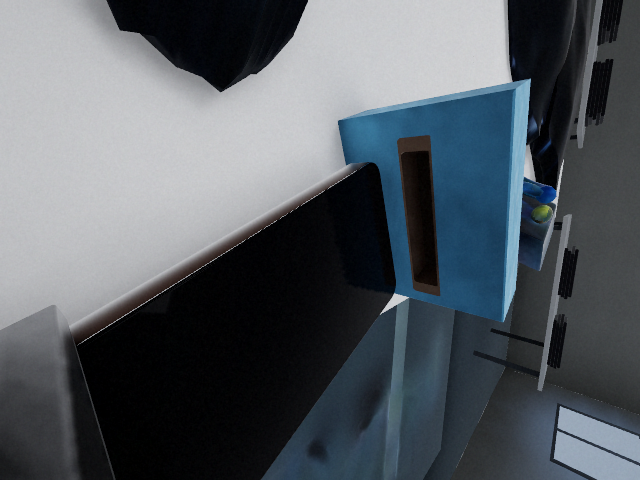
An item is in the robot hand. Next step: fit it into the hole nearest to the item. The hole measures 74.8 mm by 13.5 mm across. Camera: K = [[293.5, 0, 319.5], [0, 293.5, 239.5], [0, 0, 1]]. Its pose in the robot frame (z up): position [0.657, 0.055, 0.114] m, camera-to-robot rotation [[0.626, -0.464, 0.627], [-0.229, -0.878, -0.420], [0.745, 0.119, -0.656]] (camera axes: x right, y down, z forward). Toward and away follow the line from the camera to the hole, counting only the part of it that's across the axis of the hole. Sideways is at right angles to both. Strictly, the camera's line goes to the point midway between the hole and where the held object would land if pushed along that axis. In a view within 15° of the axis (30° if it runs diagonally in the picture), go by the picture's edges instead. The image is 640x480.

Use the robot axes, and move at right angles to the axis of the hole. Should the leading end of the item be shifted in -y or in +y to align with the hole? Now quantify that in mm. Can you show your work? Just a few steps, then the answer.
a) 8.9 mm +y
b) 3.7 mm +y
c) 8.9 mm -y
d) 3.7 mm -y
Move down in the image ≈ 12.6 mm, along [0.00, -0.72, 0.70]
Move away from the camera ≈ -7.7 mm, along [0.00, -0.70, -0.72]
y: 12.6 × -0.72 + -7.7 × -0.7 = -3.7 mm
Answer: d
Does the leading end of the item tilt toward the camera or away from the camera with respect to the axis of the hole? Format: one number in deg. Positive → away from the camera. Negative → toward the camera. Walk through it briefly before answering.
If it were straight, the item would be seen about 41° from end-on
It's seen about 40° from end-on
Its back end leans 41 - 40 = 1° toward the camera, so its leading end points away from the camera
Answer: 1
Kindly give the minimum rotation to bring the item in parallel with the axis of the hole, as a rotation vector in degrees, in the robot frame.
[0, -2, 0]
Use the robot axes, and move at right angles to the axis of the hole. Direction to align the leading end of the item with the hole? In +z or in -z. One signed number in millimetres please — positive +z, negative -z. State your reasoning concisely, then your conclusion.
Move down in the image ≈ 12.6 mm, along [0.00, -0.72, 0.70]
Move away from the camera ≈ -7.7 mm, along [0.00, -0.70, -0.72]
z: 12.6 × 0.7 + -7.7 × -0.72 = 14.4 mm
Answer: 14.4
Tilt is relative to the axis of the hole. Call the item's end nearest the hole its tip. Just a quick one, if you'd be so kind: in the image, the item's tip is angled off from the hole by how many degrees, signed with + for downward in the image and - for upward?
-2°
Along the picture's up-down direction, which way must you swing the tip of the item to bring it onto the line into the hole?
Downward
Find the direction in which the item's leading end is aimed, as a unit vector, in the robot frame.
[1.00, 0.01, -0.04]
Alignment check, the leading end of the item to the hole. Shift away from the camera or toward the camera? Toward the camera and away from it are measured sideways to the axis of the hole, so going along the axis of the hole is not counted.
Toward
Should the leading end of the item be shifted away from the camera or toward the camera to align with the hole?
Toward
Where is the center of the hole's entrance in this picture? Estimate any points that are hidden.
(420, 224)
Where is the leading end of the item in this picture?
(378, 230)
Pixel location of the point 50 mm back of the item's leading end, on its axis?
(319, 287)
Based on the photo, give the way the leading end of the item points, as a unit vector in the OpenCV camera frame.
[0.59, -0.47, 0.65]
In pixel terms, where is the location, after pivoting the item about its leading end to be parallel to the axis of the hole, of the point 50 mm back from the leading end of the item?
(315, 285)
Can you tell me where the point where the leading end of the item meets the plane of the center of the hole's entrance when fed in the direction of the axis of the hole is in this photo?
(394, 216)
